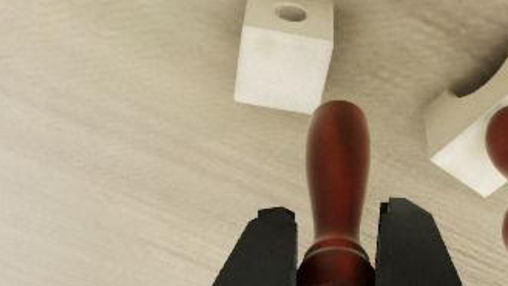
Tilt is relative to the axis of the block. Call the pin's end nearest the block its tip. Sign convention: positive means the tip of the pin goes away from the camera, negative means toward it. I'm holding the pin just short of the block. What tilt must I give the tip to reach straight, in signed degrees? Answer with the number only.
-3
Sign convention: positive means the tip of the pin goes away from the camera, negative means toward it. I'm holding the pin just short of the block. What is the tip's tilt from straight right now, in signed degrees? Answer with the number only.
3
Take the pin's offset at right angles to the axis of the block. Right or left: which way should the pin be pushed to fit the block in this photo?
It should be pushed to the left.
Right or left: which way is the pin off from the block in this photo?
It's off to the right.
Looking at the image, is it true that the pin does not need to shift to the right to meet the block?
Yes
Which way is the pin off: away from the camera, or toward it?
away
